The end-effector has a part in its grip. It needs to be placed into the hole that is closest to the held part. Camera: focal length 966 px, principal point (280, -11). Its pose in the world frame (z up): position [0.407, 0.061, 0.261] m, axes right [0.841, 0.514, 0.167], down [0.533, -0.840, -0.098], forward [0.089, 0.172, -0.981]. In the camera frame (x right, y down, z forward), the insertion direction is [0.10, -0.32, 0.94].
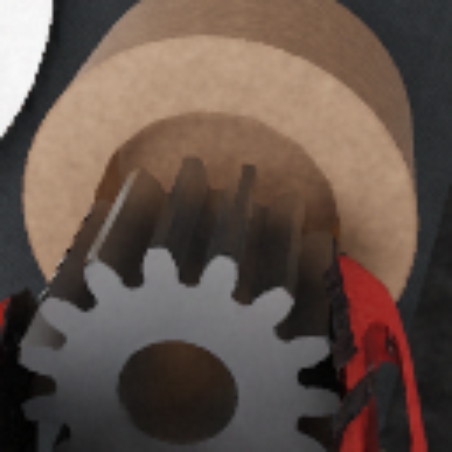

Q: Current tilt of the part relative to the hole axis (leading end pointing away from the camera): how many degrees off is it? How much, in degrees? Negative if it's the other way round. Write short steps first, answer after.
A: Leading end at (207, 281)
20 mm back along its center line: (184, 365)
If it were straight, that would be at (181, 372)
The difference has a component of 7.2 px nearer to the camera
At about 6.04 px/mm, that's 7.2 / 6.04 = 1.2 mm
Its tail end leans asin(1.2 / 20) = 3° that way, so its leading end points further from the camera
=> 3

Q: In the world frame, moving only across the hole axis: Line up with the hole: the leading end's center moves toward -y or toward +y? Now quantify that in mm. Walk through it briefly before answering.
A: Move to the right ≈ -1.3 mm, along [0.96, 0.26, 0.14]
Move further from the camera ≈ 4.5 mm, along [0.29, -0.84, -0.46]
y: -1.3 × 0.26 + 4.5 × -0.84 = -4.1 mm
=> -y, 4.1 mm

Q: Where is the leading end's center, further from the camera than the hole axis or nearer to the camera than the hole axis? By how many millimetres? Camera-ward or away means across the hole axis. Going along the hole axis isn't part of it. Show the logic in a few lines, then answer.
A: Leading end at (207, 281), hole at (216, 223)
Gap along the axis ≈ 22.4 mm
Pushed straight in, it lands at (229, 204)
Its miss has a component of 22.2 px nearer to the camera
Scale that way ≈ 4.9 px/mm
Offset = 22.2 / 4.9 = 4.5 mm
=> Nearer, 4.5 mm

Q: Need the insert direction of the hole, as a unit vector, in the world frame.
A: [0.00, 0.48, -0.88]

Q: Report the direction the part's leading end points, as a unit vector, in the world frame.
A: [0.01, 0.43, -0.90]

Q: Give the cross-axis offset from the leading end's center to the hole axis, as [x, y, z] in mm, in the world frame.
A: [0.1, -4.1, -2.3]
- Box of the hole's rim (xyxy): [95, 110, 340, 327]
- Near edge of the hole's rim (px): (247, 116)
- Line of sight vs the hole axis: 34°
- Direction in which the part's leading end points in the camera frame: [0.08, -0.27, 0.96]
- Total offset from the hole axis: 4.7 mm
